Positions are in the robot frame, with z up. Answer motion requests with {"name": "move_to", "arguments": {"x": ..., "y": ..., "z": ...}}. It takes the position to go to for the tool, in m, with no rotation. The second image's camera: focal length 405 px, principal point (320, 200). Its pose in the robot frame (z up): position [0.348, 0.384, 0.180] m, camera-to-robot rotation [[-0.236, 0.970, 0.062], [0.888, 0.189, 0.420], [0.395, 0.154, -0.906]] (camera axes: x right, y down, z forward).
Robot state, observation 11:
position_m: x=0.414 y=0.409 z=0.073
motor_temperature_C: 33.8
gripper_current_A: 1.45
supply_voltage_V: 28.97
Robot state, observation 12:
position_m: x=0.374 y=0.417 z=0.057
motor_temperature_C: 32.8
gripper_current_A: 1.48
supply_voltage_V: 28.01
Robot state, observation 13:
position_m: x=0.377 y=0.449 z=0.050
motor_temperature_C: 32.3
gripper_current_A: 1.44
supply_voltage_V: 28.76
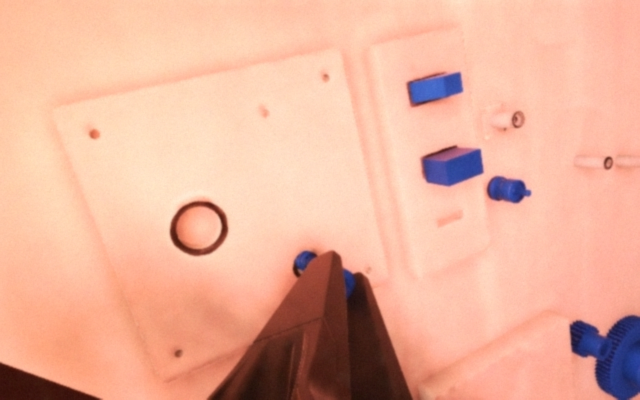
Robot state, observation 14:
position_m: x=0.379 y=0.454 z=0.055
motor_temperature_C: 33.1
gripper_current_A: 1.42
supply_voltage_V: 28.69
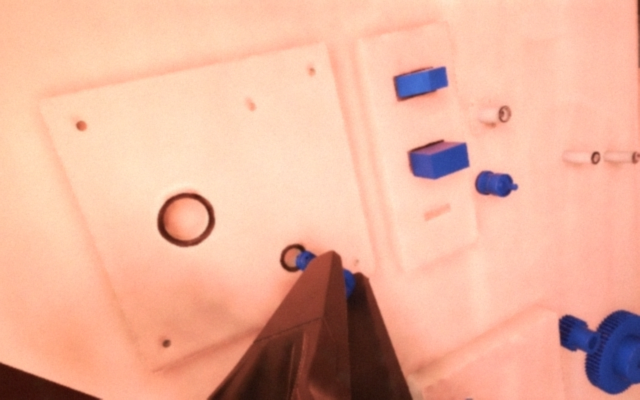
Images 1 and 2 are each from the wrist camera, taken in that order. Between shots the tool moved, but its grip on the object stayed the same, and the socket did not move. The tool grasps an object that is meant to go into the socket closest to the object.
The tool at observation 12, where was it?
x=0.374 y=0.417 z=0.057
